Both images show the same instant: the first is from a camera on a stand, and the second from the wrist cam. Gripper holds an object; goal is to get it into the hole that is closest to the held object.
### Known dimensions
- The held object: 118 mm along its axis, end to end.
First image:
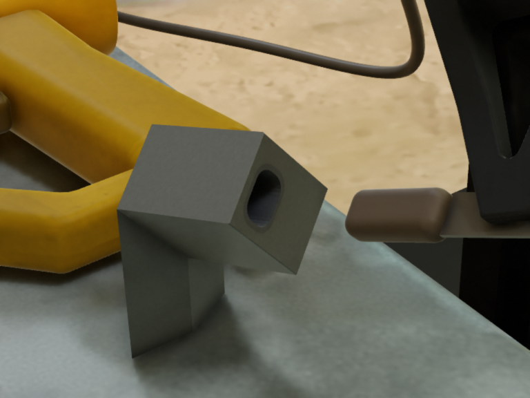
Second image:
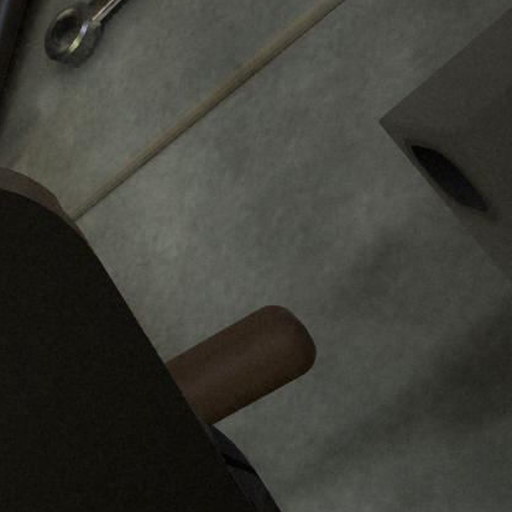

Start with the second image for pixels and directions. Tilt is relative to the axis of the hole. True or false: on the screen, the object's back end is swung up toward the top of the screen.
True
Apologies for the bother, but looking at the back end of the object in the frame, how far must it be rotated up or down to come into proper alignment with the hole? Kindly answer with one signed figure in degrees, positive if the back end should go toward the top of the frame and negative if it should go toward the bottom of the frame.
-10°
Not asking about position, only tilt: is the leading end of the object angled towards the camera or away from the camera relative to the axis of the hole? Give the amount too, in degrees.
away, 5°
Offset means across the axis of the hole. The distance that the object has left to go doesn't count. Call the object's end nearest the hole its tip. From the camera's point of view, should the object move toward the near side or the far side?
Toward the near side.
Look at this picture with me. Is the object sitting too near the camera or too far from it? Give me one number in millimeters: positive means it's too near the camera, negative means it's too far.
-1.8 mm
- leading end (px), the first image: (354, 215)
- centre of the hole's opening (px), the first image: (264, 198)
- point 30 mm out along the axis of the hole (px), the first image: (349, 208)
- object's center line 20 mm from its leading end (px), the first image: (409, 215)
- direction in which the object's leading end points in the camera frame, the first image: [-0.66, 0.01, 0.75]
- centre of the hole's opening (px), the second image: (448, 177)
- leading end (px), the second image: (304, 327)
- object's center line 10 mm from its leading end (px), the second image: (246, 360)
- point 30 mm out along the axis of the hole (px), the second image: (284, 311)
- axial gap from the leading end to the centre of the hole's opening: 29.4 mm
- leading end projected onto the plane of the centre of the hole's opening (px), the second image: (464, 198)
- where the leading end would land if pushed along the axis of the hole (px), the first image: (271, 205)
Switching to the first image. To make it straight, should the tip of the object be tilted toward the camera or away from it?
The tip should be tilted 10° toward the camera.
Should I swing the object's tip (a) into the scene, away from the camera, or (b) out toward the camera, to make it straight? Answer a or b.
b
